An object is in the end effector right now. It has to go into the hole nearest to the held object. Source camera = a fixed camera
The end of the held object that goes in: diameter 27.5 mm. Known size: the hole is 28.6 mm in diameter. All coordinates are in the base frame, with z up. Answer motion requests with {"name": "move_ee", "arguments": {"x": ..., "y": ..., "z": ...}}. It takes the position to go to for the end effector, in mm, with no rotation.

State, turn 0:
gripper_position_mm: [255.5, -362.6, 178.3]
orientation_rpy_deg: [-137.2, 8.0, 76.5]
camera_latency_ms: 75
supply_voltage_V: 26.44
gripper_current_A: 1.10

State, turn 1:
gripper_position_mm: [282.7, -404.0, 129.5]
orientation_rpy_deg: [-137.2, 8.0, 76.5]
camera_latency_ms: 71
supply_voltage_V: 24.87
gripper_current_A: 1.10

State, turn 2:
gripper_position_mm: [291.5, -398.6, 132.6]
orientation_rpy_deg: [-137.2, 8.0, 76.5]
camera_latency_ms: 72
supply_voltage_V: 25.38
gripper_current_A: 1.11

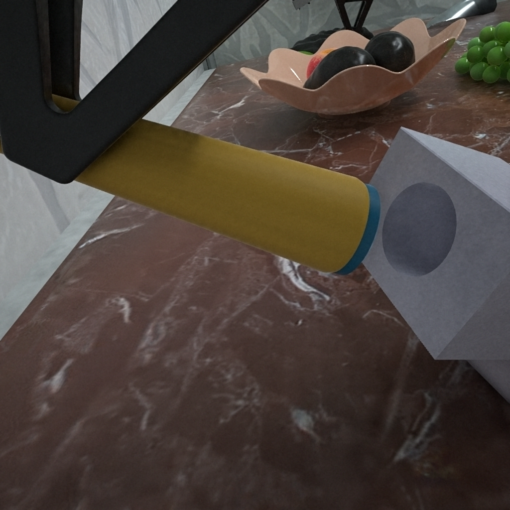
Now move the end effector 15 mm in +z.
{"name": "move_ee", "arguments": {"x": 291.5, "y": -398.6, "z": 147.6}}

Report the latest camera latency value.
72 ms
